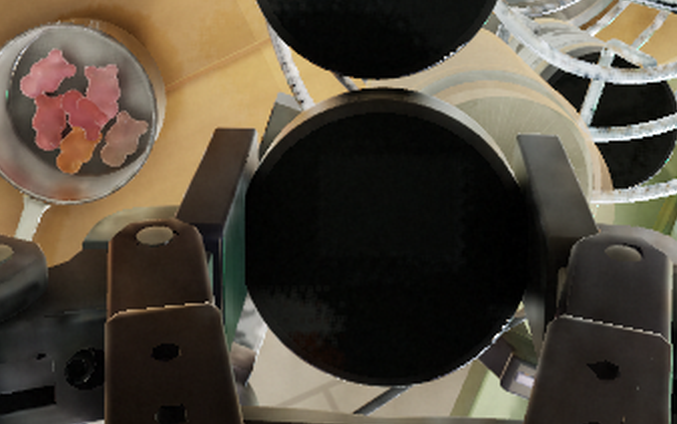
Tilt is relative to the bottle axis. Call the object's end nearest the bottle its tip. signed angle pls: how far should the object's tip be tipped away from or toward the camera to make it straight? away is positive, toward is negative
-3°
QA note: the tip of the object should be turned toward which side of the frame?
Left
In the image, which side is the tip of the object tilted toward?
Right
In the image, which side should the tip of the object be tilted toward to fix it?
Left
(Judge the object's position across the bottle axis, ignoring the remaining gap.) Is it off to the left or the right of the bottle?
left
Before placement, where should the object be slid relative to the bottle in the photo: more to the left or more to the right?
It should be slid more to the right.
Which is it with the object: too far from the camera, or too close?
Too close to the camera, 7.5 mm.
